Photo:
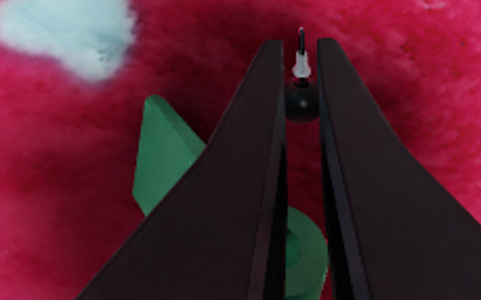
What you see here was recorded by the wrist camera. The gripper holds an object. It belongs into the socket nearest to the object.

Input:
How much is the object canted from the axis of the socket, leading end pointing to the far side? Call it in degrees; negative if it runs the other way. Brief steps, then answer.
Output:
If it were straight, the object would be seen about 53° from end-on
It's seen about 48° from end-on
Its rear end leans 53 - 48 = 5° to the near side, so its leading end points to the far side
Final answer: +5
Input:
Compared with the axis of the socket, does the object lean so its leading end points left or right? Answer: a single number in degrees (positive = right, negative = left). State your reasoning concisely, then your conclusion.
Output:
Leading end at (301, 117)
10 mm back along its center line: (301, 69)
If it were straight, that would be at (313, 67)
The difference has a component of 10.9 px left
At about 6.16 px/mm, that's 10.9 / 6.16 = 1.8 mm
Its rear end leans asin(1.8 / 10) = 10° that way, so its leading end points right
Final answer: +10
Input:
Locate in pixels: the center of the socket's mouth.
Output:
(275, 245)
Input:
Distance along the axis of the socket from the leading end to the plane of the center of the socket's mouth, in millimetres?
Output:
28.1 mm
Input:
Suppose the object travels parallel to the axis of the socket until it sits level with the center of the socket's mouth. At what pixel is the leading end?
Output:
(272, 244)
